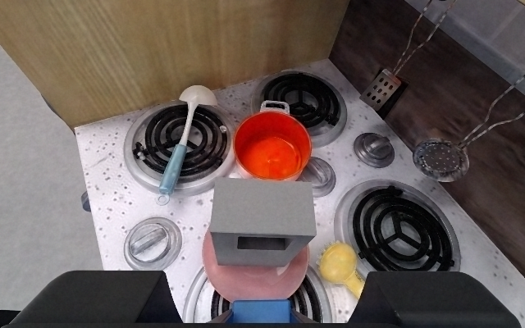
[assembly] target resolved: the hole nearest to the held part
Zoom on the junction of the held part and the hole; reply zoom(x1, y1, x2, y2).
zoom(220, 208, 340, 328)
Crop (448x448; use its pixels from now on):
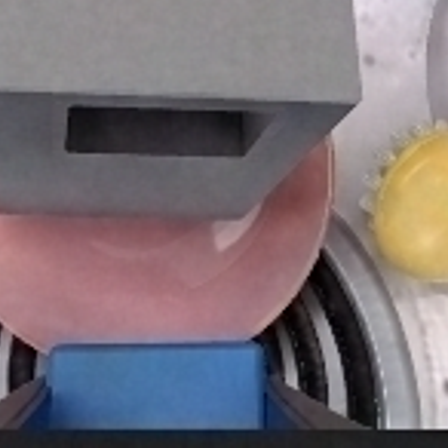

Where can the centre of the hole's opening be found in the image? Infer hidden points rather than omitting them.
(163, 134)

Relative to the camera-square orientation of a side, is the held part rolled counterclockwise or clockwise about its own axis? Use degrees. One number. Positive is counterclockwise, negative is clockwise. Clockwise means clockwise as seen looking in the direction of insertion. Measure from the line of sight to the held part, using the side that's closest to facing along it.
6

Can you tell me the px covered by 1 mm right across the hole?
5.8

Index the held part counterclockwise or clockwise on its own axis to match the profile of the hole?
clockwise

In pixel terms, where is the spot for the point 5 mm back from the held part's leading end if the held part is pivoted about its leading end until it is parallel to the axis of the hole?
(164, 402)

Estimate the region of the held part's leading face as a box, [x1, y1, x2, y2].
[47, 338, 268, 386]

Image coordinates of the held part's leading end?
(164, 364)

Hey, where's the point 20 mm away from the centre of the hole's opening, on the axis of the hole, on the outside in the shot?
(163, 259)

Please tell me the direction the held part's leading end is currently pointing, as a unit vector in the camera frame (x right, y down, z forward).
[0.01, -0.77, 0.64]

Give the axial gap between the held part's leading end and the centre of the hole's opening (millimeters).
35

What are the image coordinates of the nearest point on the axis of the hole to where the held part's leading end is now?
(162, 365)

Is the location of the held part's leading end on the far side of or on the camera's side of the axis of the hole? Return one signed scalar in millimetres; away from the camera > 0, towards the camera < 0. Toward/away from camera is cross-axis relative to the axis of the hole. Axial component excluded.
-4

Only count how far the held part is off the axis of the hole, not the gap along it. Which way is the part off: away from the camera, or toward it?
toward

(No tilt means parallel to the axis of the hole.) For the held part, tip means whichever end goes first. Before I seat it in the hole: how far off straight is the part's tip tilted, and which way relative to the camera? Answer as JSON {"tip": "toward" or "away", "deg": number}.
{"tip": "away", "deg": 9}

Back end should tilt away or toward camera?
away

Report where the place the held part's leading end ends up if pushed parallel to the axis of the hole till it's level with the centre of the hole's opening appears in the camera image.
(165, 128)
